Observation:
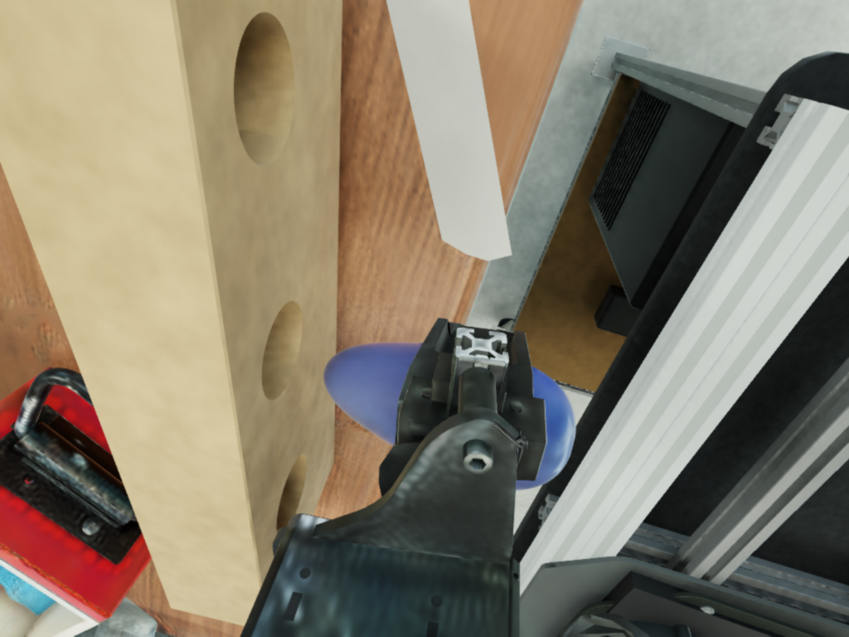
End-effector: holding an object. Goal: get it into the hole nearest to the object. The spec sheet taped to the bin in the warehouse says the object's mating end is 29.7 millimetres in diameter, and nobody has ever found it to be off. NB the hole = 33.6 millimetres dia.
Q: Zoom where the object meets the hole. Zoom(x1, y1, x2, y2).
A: zoom(120, 100, 650, 630)
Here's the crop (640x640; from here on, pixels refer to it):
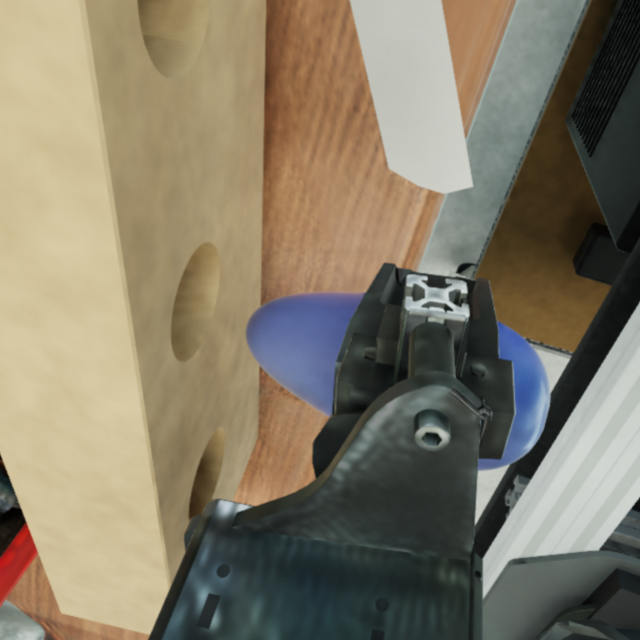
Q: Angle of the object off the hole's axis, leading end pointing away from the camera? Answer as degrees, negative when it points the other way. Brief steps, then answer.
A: If it were straight, the object would be seen about 77° from end-on
It's seen about 63° from end-on
Its back end leans 77 - 63 = 14° towards the camera, so its leading end points away from the camera
=> 14
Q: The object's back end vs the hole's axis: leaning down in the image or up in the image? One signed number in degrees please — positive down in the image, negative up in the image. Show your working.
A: Leading end at x=249, y=324
50 mm back along its center line: x=422, y=377
If it were straight, that would be at x=428, y=361
The difference has a component of 16.0 px down in the image
At about 3.89 px/mm, that's 16.0 / 3.89 = 4.1 mm
Its back end leans asin(4.1 / 50) = 5° that way, so its leading end points up in the image
=> 5
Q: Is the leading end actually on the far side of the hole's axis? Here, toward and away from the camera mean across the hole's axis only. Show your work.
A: Leading end at x=249, y=324, hole at x=197, y=301
Gap along the axis ≈ 14.9 mm
Pushed straight in, it lands at x=197, y=313
Its miss has a component of 3.0 px away from the camera
Scale that way ≈ 1.18 px/mm
Offset = 3.0 / 1.18 = 2.5 mm
=> Yes
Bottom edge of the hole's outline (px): x=182, y=363
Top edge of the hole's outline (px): x=211, y=241
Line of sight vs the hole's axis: 72°
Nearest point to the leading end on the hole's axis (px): x=250, y=312
